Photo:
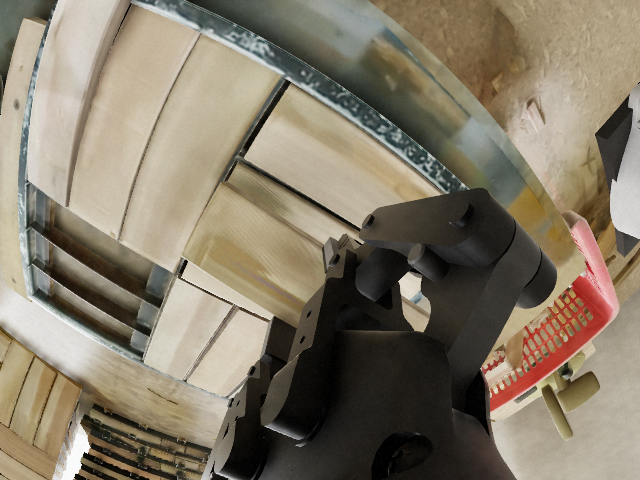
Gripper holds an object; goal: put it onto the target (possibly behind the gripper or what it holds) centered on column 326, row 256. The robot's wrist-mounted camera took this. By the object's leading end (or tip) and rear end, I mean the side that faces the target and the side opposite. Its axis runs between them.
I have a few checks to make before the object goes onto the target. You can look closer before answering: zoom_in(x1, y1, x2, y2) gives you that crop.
zoom_in(110, 60, 500, 450)
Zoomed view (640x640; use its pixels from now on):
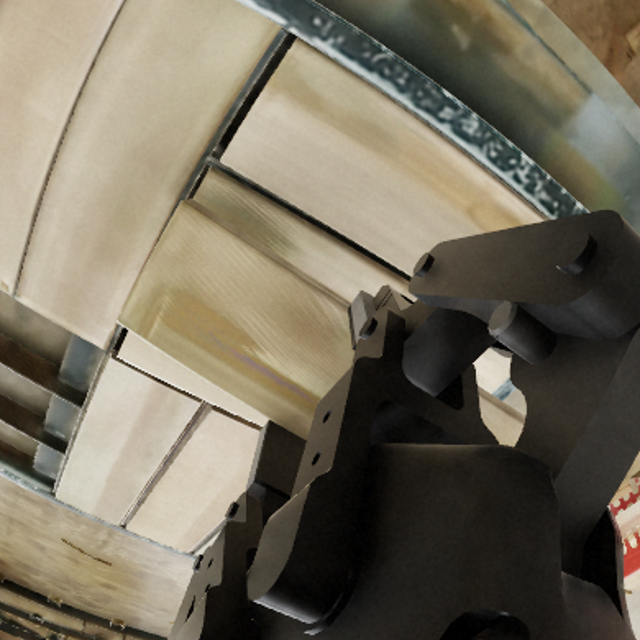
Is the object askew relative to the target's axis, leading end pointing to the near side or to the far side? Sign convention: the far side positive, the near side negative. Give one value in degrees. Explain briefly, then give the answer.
If it were straight, the object would be seen about 43° from end-on
It's seen about 24° from end-on
Its rear end leans 43 - 24 = 19° to the near side, so its leading end points to the far side
So: 19
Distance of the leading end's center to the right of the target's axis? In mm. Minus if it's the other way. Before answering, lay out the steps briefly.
Leading end at (347, 377), target at (354, 323)
Gap along the axis ≈ 27.2 mm
Pushed straight on, it lands at (345, 328)
Its miss has a component of 10.0 px left
Scale that way ≈ 2.68 px/mm
Offset = 10.0 / 2.68 = 3.7 mm
So: -3.7
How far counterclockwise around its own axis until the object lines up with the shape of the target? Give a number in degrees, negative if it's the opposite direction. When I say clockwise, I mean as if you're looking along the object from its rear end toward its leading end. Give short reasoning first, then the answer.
Across its leading end, its midline runs from (158, 256) to (505, 470)
Matched to the target, that would run from (158, 257) to (505, 469)
So it's rolled about 0°
So: 0
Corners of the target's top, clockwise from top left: (208, 168), (528, 361), (454, 427), (151, 275)
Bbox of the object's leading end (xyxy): [129, 197, 543, 509]
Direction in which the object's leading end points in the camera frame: [-0.02, -0.25, 0.97]
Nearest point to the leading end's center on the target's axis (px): (358, 371)
